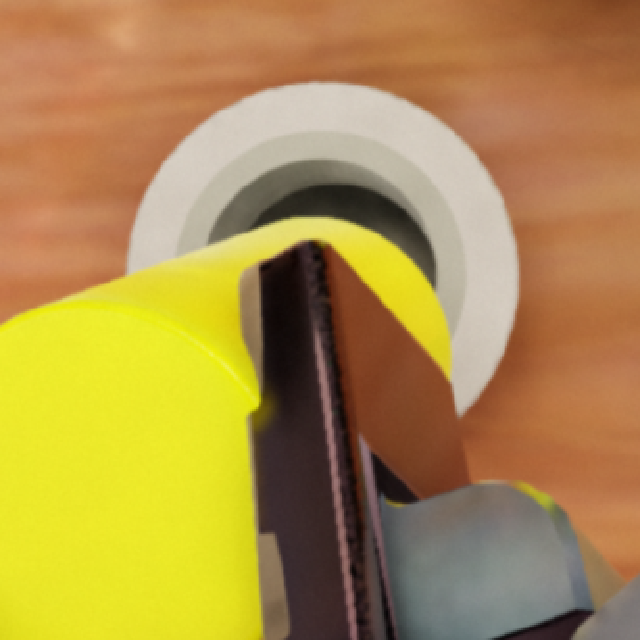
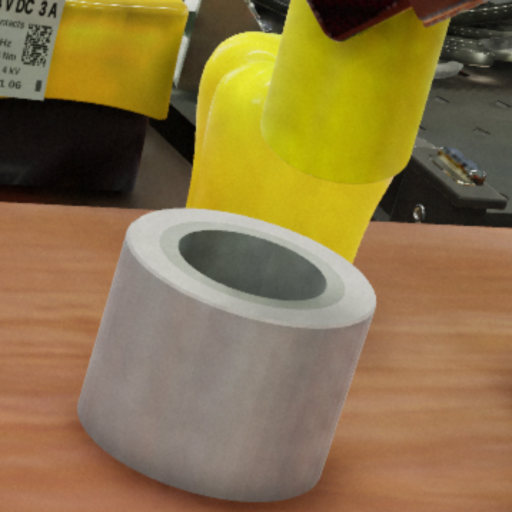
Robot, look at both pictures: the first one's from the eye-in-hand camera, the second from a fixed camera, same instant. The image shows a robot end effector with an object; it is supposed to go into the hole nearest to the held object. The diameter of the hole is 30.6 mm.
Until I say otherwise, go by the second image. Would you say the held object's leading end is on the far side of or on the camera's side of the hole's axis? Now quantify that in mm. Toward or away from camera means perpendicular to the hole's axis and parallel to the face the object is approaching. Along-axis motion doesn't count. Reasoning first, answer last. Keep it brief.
Leading end at [335, 138], hole at [252, 264]
Gap along the axis ≈ 32.5 mm
Pushed straight in, it lands at [288, 289]
Its miss has a component of 13.6 px towards the camera
Scale that way ≈ 1.88 px/mm
Offset = 13.6 / 1.88 = 7.2 mm
Answer: camera's side, 7.2 mm

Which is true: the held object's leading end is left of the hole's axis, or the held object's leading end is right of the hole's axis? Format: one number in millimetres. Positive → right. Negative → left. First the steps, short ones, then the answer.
Leading end at [335, 138], hole at [252, 264]
Gap along the axis ≈ 32.5 mm
Pushed straight in, it lands at [288, 289]
Its miss has a component of 41.4 px right
Scale that way ≈ 5.1 px/mm
Offset = 41.4 / 5.1 = 8.1 mm
Answer: 8.1

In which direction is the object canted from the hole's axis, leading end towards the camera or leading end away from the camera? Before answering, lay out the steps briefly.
If it were straight, the object would be seen about 71° from end-on
It's seen about 56° from end-on
Its back end leans 71 - 56 = 15° towards the camera, so its leading end points away from the camera
Answer: away
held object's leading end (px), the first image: [315, 353]
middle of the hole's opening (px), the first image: [317, 275]
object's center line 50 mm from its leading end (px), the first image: [138, 475]
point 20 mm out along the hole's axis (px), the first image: [301, 264]
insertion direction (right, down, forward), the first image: [0.16, 0.08, 0.98]
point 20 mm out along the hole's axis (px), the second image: [280, 173]
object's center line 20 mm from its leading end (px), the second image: [358, 52]
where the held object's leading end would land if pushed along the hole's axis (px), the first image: [339, 357]
